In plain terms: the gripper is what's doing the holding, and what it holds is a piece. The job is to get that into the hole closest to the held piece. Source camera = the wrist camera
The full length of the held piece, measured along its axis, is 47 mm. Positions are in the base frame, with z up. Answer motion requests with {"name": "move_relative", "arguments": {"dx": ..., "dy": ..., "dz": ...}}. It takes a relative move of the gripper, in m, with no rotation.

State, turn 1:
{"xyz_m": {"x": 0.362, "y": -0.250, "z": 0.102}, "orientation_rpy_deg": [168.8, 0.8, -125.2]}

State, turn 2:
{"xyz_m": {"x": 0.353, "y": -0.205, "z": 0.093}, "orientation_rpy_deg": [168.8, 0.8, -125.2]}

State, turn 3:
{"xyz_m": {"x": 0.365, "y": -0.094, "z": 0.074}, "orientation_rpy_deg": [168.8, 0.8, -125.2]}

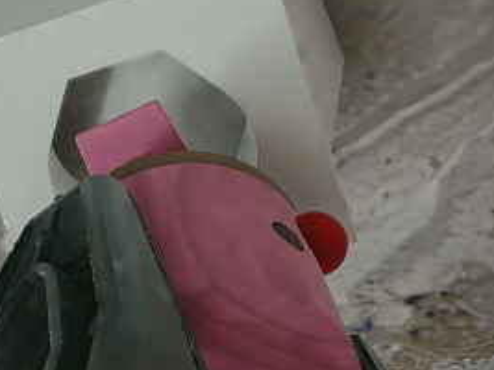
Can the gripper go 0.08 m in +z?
{"name": "move_relative", "arguments": {"dx": 0.000, "dy": 0.000, "dz": 0.080}}

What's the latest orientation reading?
[168.8, 0.8, -125.2]

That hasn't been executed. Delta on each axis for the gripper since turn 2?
{"x": 0.012, "y": 0.111, "z": -0.019}
